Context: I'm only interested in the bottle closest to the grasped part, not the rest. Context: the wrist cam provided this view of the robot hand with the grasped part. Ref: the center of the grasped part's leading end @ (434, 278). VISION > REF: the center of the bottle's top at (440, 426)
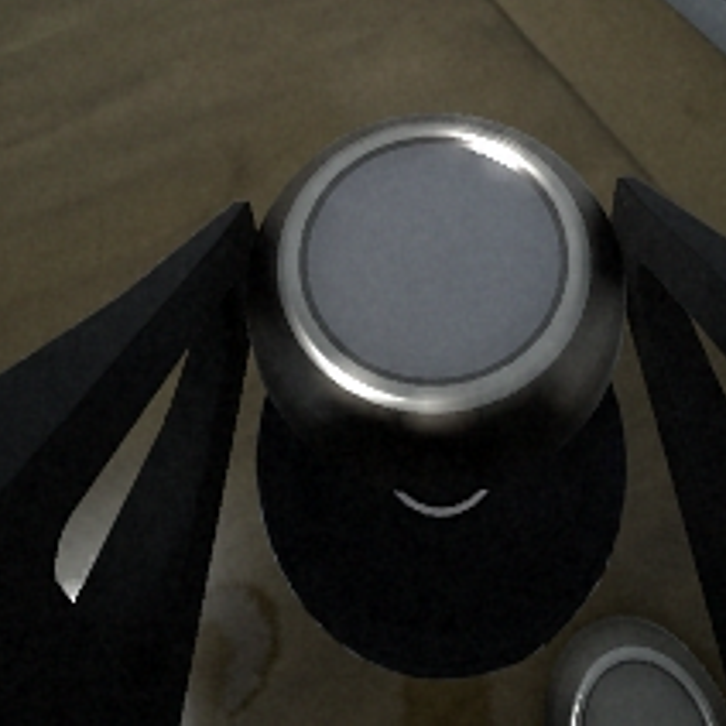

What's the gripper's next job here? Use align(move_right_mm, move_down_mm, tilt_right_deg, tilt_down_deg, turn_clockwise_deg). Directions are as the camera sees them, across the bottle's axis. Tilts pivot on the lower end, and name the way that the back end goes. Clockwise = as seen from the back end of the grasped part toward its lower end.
align(0.6, 22.1, 1, 7, 0)
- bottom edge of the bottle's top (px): (443, 684)
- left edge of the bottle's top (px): (255, 427)
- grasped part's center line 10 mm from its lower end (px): (433, 250)
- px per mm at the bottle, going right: 6.2
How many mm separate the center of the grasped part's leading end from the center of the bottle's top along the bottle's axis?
Can't tell exactly when looking along the axis: roughly 0 to 10 mm. A side view would help.
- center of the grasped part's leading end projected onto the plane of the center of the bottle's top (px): (434, 288)
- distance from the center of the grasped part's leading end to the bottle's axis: 22.1 mm
